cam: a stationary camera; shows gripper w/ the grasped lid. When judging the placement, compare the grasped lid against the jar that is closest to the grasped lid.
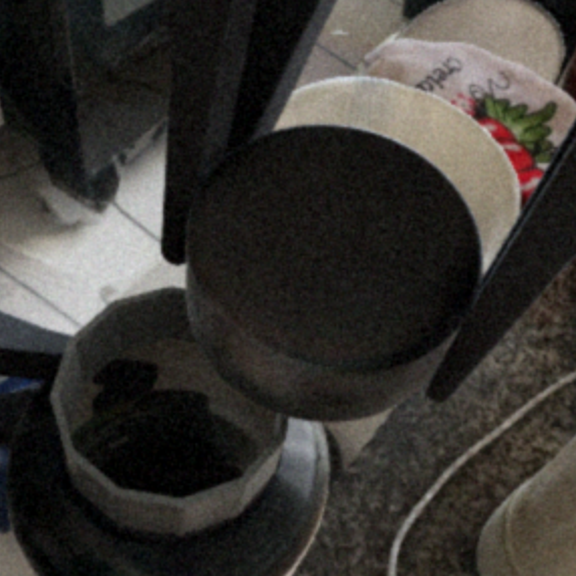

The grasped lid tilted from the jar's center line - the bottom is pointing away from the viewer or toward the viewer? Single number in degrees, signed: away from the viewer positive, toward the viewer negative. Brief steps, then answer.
If it were straight, the grasped lid would be seen about 33° from end-on
It's seen about 32° from end-on
Its top leans 33 - 32 = 1° toward the viewer, so its bottom points away from the viewer
Final answer: +1

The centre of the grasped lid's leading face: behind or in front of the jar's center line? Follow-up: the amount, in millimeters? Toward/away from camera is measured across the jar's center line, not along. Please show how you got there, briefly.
Bottom at (321, 299), jar at (175, 387)
Gap along the axis ≈ 9.4 mm
Pushed straight on, it lands at (313, 326)
Its miss has a component of 81.6 px away from the viewer
Scale that way ≈ 5.0 px/mm
Offset = 81.6 / 5.0 = 16.3 mm
Final answer: behind, 16.3 mm

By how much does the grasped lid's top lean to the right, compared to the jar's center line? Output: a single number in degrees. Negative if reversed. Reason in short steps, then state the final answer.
Bottom at (321, 299)
20 mm back along its center line: (337, 232)
If it were straight, that would be at (341, 231)
The difference has a component of 3.2 px to the left
At about 6.47 px/mm, that's 3.2 / 6.47 = 0.5 mm
Its top leans asin(0.5 / 20) = 1° that way, so its bottom points to the right
Final answer: -1

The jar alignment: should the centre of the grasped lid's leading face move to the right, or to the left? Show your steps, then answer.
Bottom at (321, 299), jar at (175, 387)
Gap along the axis ≈ 9.4 mm
Pushed straight on, it lands at (313, 326)
Its miss has a component of 126.2 px to the right
Scale that way ≈ 5.65 px/mm
Offset = 126.2 / 5.65 = 22.3 mm
Final answer: left

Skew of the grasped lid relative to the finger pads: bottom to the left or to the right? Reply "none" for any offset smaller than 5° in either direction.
none
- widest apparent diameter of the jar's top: 242 px
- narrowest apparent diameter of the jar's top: 215 px
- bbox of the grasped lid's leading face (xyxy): [186, 194, 451, 425]
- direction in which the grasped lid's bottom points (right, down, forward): [-0.13, 0.53, 0.84]
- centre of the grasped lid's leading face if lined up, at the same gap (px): (175, 362)
